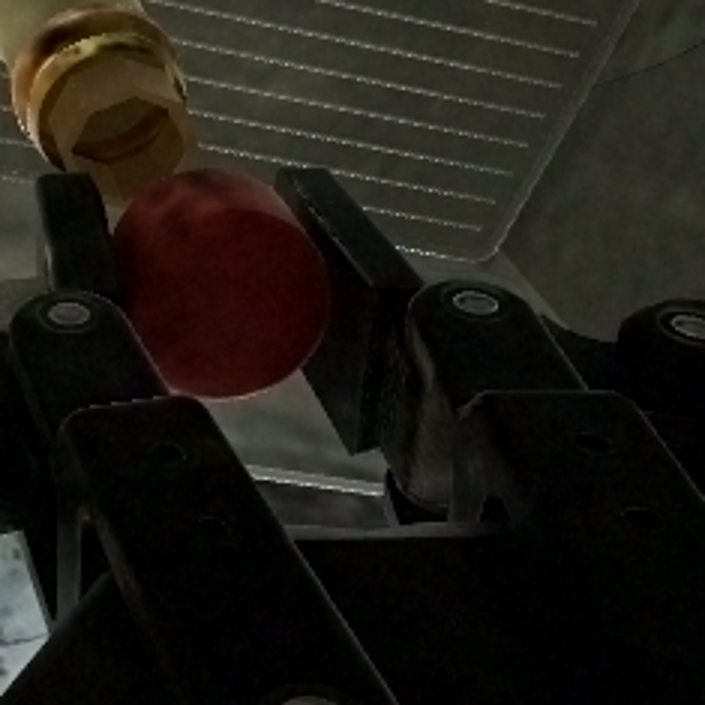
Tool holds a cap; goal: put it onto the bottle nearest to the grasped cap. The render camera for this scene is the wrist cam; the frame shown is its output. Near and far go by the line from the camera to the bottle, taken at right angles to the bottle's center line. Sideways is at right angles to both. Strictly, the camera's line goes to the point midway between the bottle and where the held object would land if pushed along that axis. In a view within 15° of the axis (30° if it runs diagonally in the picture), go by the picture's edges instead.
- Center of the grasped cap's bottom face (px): (202, 259)
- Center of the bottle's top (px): (128, 150)
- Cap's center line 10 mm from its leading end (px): (222, 295)
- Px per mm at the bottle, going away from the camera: 6.0
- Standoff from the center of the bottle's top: 24 mm
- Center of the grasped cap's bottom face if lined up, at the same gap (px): (172, 244)
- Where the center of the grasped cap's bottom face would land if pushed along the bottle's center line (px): (155, 164)
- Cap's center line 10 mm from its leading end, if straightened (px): (226, 307)
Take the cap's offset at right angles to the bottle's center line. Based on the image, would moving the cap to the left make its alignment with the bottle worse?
No
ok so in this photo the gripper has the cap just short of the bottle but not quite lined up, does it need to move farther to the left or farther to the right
farther to the left
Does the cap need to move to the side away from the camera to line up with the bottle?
No
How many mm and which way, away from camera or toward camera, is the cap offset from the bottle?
4 mm away from the camera.
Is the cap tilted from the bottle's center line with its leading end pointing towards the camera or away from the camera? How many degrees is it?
Away, 9.9 deg
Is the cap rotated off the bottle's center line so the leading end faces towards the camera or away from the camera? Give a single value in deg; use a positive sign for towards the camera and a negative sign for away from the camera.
-9.9
